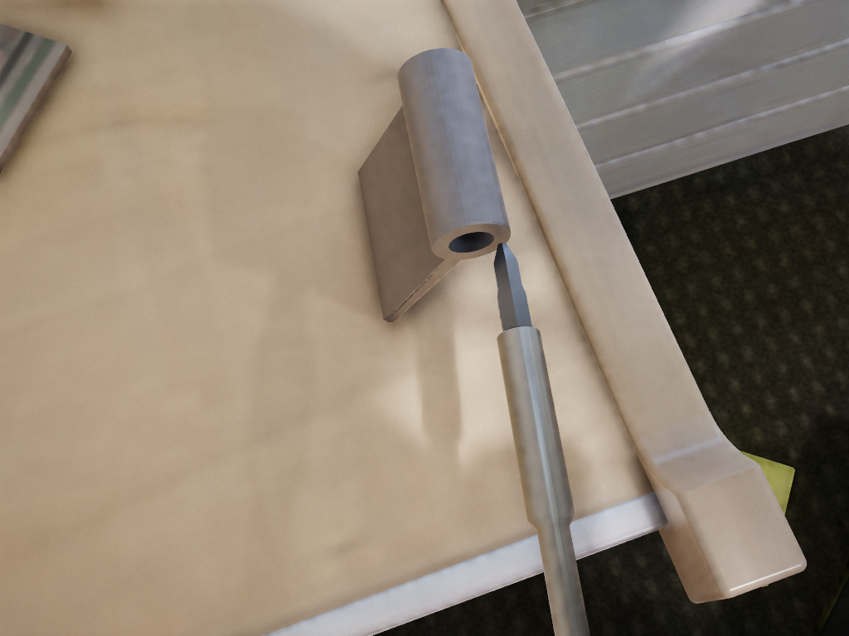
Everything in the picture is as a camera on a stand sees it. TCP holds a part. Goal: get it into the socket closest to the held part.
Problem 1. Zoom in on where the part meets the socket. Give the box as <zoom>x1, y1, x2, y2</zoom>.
<zoom>420, 190, 640, 410</zoom>
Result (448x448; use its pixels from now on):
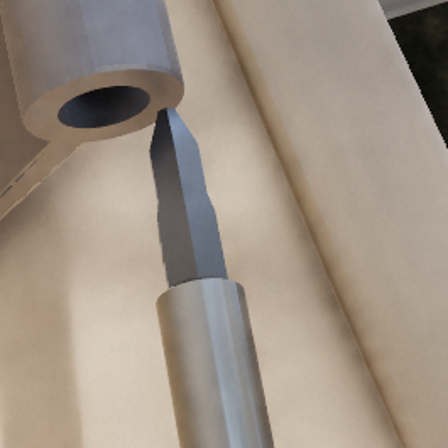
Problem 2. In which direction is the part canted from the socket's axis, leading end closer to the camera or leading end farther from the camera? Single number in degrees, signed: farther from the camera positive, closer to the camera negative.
6
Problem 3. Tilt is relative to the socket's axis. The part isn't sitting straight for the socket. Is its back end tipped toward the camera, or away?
Toward
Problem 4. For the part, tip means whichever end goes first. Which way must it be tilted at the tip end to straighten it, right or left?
left
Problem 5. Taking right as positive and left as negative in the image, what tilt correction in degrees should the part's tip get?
-2°
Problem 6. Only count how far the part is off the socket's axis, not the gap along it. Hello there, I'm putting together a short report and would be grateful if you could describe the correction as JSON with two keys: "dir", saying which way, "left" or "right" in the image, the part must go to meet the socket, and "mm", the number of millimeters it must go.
{"dir": "left", "mm": 6.2}
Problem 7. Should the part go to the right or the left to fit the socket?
It should go to the left.
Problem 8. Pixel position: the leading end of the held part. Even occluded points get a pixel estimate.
(166,112)
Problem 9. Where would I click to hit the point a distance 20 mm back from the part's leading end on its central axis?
(197,283)
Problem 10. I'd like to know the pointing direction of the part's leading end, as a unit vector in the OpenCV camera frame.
[-0.12, -0.89, 0.44]
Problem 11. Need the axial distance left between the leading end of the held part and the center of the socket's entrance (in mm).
1.8
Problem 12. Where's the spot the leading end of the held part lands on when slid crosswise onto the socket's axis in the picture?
(107,123)
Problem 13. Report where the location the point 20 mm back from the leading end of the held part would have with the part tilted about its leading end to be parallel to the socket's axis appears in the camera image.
(206,289)
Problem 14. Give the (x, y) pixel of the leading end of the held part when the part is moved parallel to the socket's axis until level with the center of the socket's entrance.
(162,96)
